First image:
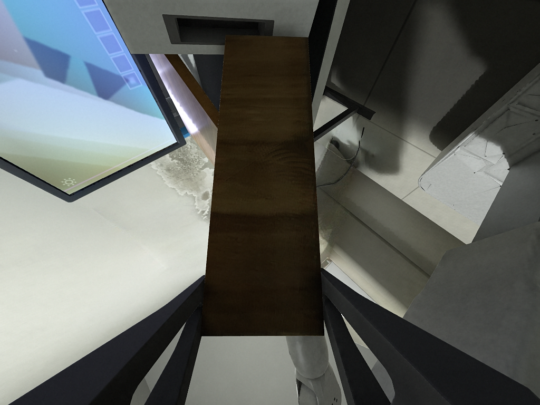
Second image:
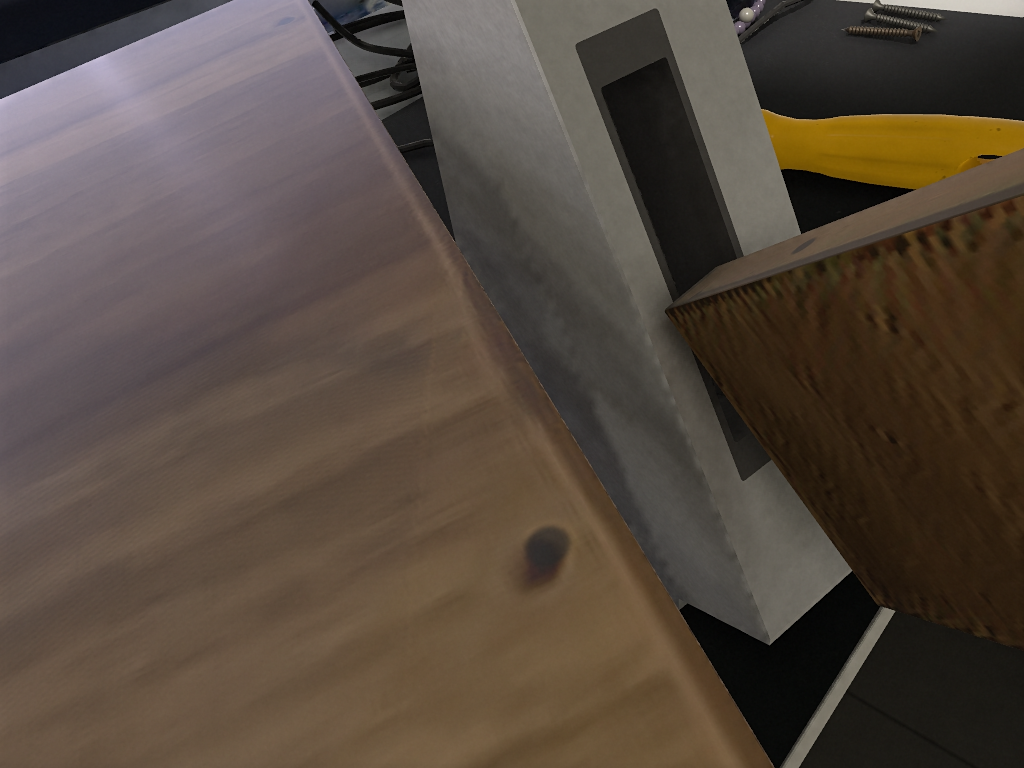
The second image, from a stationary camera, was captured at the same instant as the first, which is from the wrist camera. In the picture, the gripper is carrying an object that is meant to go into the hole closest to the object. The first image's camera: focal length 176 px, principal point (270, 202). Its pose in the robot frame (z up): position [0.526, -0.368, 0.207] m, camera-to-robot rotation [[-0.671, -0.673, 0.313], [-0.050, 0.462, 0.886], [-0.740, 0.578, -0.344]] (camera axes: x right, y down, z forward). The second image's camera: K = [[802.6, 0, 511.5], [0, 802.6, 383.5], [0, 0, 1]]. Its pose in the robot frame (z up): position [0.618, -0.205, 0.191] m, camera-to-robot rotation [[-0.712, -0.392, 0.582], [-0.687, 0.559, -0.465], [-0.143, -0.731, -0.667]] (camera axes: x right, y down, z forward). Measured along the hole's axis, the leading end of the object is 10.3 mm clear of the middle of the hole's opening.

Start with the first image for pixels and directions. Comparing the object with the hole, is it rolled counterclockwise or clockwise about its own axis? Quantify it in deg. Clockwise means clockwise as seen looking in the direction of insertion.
8.3 degrees counterclockwise

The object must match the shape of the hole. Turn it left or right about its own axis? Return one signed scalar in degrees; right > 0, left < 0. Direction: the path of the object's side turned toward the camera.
+8.3
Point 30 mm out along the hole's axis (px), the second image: (844, 251)
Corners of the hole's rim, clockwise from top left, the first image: (174, 17), (265, 22), (263, 43), (180, 41)
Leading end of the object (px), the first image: (267, 44)
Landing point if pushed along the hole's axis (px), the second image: (755, 430)

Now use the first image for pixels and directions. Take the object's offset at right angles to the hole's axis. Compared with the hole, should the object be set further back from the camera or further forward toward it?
Further forward

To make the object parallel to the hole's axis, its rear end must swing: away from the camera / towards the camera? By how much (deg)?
1.5 degrees towards

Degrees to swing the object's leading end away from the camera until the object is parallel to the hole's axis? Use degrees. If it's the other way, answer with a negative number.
+1.5
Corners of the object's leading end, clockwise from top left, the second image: (662, 310), (716, 265), (924, 557), (876, 606)

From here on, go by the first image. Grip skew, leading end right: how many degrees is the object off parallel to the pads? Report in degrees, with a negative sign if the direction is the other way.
+2.0
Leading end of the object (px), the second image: (798, 438)
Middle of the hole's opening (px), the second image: (702, 260)
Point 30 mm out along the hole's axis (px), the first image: (229, 57)
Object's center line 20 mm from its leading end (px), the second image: (877, 440)
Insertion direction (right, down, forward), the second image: [-0.46, -0.09, 0.88]
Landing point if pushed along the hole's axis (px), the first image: (264, 36)

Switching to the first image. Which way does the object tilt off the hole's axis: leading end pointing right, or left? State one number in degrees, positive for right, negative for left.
+15.1

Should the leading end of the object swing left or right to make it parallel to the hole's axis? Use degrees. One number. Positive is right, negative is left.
-15.1
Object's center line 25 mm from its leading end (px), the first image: (266, 68)
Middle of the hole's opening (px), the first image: (223, 32)
